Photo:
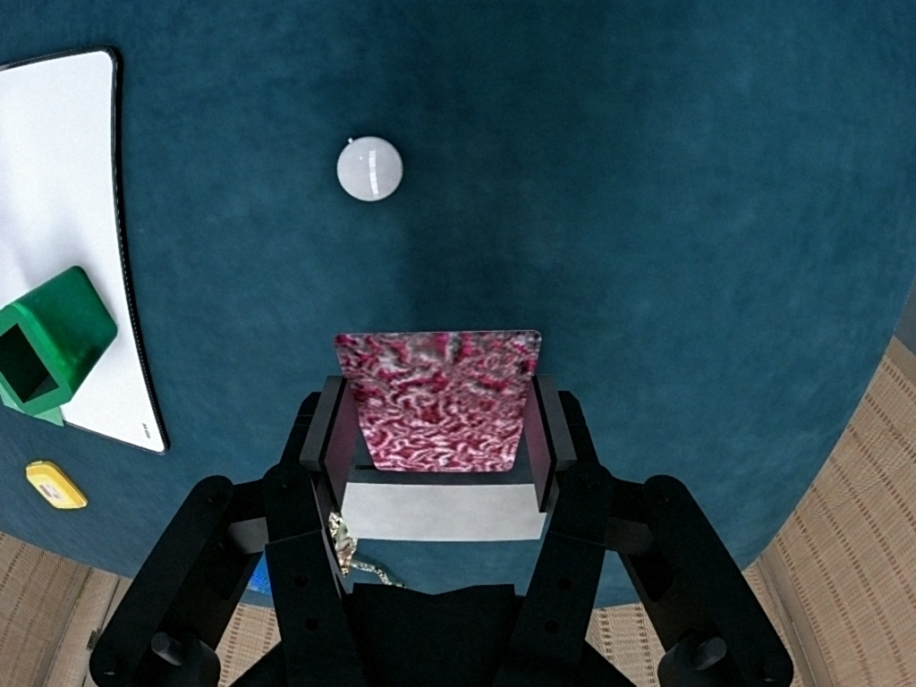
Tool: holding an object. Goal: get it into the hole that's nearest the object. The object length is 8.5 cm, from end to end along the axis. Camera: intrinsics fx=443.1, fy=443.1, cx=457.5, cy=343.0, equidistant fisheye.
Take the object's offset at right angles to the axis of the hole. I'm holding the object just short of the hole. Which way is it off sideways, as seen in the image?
Right.
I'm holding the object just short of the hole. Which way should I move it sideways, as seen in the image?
Left.
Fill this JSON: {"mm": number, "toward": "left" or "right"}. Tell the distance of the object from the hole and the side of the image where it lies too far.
{"mm": 7.5, "toward": "right"}
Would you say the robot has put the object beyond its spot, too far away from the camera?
No
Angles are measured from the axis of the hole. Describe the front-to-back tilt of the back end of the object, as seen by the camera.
Leaning toward the camera
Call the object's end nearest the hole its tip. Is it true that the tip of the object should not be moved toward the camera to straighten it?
No
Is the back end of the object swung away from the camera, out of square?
No
